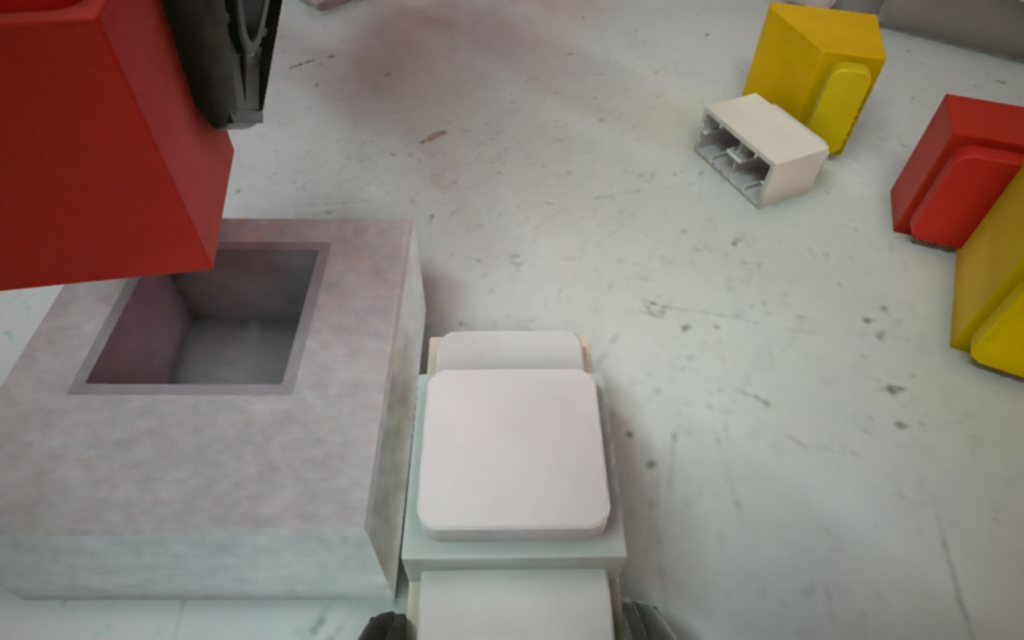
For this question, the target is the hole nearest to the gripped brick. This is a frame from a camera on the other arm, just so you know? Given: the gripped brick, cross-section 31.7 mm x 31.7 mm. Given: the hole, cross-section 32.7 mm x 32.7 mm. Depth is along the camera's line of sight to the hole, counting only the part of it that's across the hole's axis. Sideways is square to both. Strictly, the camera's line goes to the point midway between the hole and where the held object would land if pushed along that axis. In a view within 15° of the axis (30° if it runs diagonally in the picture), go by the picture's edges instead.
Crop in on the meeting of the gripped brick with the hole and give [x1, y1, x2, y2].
[0, 0, 530, 530]
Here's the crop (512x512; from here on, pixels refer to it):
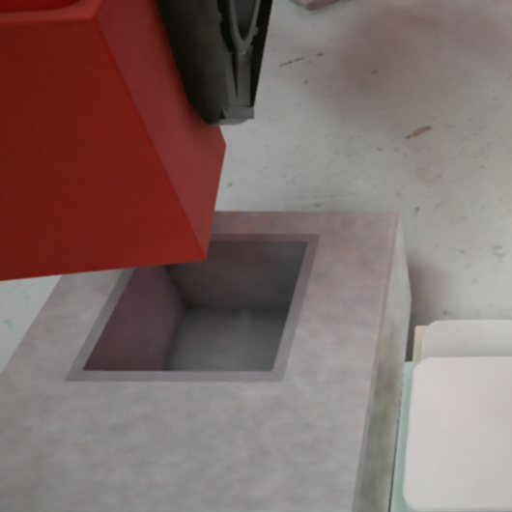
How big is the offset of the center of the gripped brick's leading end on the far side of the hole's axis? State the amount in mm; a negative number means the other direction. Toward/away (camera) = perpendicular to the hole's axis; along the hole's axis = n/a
9.2
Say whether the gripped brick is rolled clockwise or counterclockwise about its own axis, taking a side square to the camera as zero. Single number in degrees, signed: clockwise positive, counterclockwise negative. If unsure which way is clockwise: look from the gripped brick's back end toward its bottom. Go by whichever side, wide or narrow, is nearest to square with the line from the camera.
27.0
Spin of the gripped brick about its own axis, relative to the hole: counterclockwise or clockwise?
Counterclockwise
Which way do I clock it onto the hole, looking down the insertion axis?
Clockwise
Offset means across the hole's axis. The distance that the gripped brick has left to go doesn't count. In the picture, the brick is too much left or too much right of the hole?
Too much left
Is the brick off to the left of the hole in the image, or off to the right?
It's off to the left.
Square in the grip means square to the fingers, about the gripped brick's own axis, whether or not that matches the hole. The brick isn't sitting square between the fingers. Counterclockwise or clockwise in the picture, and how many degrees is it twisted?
Counterclockwise, 10.2°
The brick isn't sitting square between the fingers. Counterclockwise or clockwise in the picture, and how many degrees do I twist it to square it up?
Clockwise, 10.2°
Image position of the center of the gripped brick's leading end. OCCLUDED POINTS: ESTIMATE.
(121, 206)
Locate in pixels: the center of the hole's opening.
(205, 300)
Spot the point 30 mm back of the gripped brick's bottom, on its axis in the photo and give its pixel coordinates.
(24, 32)
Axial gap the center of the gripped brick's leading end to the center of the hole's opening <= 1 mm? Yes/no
No
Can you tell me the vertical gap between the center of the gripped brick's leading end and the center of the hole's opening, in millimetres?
19.0 mm
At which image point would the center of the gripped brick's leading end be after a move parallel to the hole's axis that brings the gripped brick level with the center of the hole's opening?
(164, 282)
